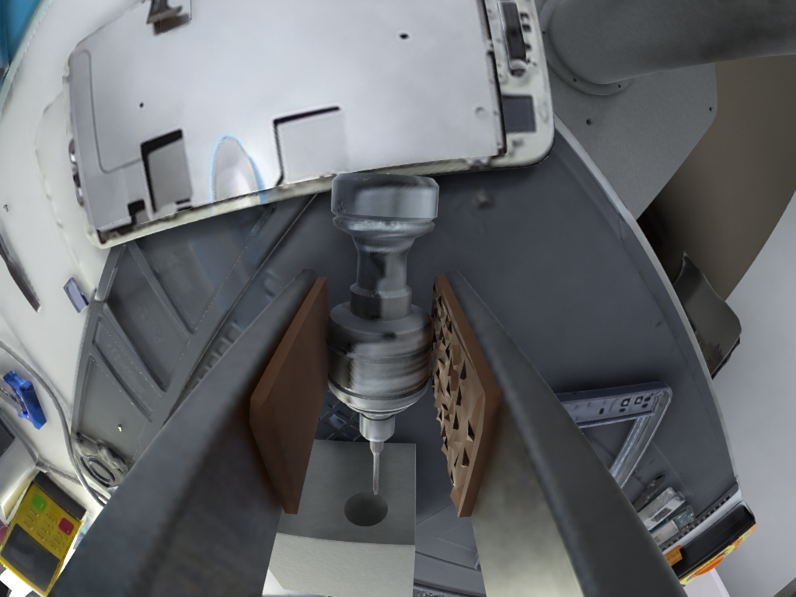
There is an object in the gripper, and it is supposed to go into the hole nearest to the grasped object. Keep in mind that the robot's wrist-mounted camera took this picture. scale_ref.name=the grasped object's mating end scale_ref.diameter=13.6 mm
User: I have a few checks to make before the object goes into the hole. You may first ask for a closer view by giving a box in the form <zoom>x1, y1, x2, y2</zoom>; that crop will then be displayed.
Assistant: <zoom>290, 360, 470, 540</zoom>
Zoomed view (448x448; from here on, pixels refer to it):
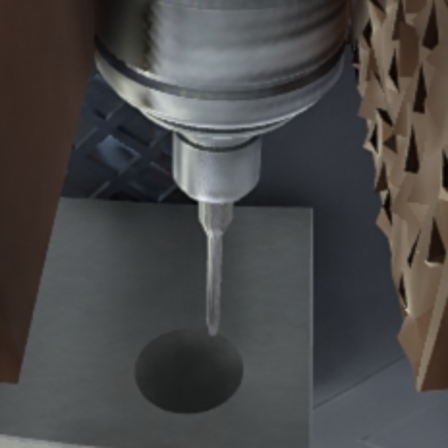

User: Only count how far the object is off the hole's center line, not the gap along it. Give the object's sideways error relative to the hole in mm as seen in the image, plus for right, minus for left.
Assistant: +3.6 mm

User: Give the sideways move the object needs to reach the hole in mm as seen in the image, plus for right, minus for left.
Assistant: -3.6 mm
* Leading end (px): [212, 334]
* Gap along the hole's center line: 6.3 mm
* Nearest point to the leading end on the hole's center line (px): [185, 343]
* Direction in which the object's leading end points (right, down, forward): [-0.05, 0.95, 0.30]
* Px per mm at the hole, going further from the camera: 6.0

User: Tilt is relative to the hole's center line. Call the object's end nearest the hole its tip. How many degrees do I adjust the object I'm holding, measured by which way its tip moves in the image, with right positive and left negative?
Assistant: 4°

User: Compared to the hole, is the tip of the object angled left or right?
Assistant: Left.

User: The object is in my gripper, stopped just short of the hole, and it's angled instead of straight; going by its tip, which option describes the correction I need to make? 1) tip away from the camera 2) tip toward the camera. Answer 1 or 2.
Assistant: 1

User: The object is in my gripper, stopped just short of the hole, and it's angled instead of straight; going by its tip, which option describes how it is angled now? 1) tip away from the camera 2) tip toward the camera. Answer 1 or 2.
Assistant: 2
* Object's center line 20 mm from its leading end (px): [215, 223]
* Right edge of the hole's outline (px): [243, 364]
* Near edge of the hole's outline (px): [193, 414]
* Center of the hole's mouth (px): [188, 369]
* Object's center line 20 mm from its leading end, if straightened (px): [203, 233]

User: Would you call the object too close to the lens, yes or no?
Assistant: No

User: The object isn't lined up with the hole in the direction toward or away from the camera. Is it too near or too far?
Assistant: Too far
